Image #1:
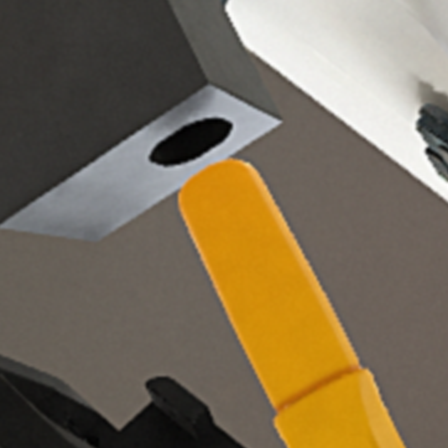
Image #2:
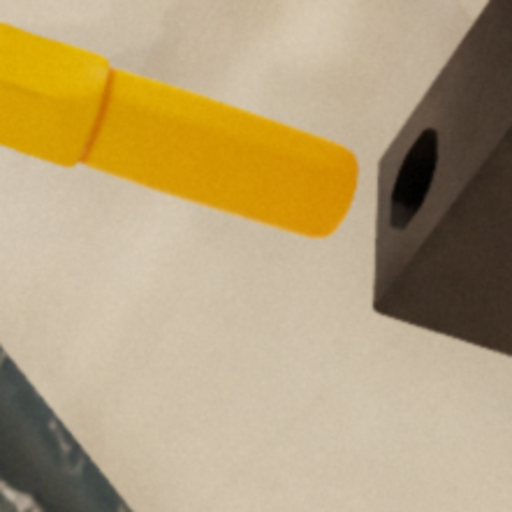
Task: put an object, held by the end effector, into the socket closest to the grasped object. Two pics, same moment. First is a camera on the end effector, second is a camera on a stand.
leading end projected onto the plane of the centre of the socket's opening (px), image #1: (189, 128)
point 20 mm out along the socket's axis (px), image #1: (251, 269)
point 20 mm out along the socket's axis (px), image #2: (252, 126)
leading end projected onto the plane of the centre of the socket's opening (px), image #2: (404, 217)
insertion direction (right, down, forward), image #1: [-0.42, -0.81, 0.41]
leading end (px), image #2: (345, 198)
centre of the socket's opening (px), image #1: (191, 142)
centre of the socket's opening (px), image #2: (413, 179)
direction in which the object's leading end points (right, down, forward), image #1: [-0.44, -0.80, 0.40]
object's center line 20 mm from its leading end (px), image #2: (181, 144)

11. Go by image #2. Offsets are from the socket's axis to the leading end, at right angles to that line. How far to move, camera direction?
1.6 mm away from the camera.

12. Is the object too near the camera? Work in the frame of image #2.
Yes
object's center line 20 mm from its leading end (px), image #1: (279, 310)
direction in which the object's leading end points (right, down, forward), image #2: [0.95, 0.30, 0.12]

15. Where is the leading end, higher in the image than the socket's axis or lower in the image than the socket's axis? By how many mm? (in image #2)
4.4 mm lower
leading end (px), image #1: (210, 175)

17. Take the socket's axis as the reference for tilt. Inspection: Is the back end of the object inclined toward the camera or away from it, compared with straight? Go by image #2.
The back end is inclined 2° away from the camera.

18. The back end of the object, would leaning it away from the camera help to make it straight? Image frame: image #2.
No
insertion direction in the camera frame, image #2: [0.94, 0.30, 0.15]
